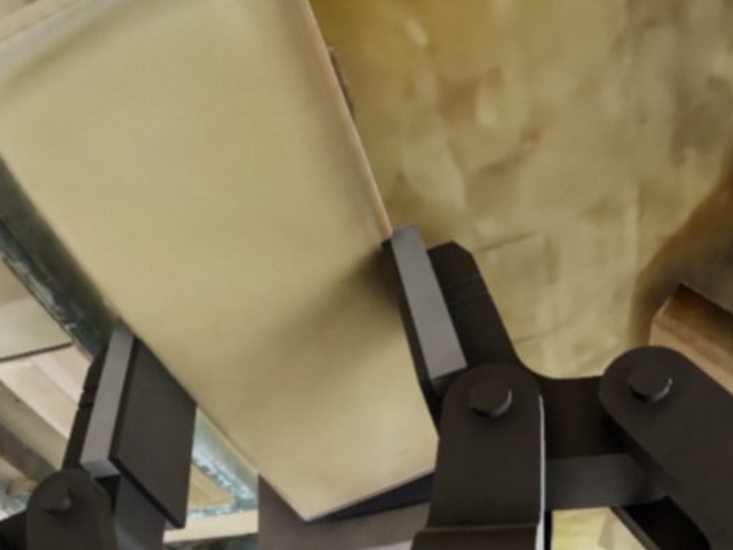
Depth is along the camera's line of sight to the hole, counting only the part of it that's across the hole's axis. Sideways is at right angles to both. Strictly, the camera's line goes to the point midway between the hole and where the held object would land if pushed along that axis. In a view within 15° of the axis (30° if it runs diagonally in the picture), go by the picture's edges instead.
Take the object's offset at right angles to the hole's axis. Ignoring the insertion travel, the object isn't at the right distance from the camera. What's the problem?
It's too far from the camera.

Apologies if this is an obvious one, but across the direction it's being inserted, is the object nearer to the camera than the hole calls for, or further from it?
further

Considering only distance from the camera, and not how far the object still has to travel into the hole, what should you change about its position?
Move it closer to the camera

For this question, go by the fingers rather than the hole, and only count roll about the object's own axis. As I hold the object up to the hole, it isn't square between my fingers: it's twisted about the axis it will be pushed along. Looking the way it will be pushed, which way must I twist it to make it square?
Clockwise

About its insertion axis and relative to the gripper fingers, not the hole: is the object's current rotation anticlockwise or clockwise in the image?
anticlockwise

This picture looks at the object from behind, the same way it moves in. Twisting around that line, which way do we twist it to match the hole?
Clockwise.

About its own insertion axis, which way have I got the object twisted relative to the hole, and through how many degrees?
Counterclockwise, through 12 degrees.

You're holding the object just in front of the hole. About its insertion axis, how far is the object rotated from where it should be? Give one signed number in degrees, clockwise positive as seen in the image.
-12°
